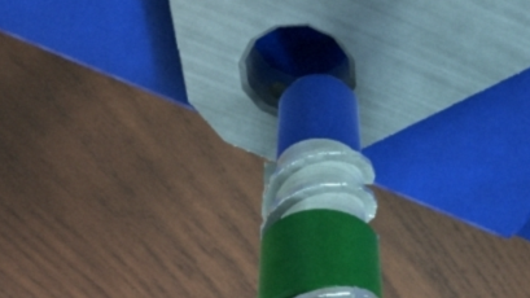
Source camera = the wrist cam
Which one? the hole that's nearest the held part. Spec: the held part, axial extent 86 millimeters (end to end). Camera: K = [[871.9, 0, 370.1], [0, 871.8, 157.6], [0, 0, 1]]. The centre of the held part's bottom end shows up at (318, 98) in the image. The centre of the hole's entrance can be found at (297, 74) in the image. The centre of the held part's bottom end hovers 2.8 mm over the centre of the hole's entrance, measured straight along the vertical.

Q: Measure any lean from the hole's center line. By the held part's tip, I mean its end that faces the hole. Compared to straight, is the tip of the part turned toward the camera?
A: Yes
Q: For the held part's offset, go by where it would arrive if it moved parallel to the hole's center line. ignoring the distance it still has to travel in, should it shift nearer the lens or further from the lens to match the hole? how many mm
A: nearer the lens, 3 mm
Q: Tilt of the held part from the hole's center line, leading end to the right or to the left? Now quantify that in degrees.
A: 4° left
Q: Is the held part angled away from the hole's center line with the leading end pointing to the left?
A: Yes
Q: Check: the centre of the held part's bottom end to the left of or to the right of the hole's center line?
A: Right
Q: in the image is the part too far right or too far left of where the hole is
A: too far right
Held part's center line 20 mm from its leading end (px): (319, 168)
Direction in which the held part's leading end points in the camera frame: [-0.05, -0.70, 0.72]
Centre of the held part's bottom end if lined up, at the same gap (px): (296, 82)
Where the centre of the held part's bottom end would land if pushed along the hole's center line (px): (319, 90)
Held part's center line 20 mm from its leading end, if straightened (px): (312, 160)
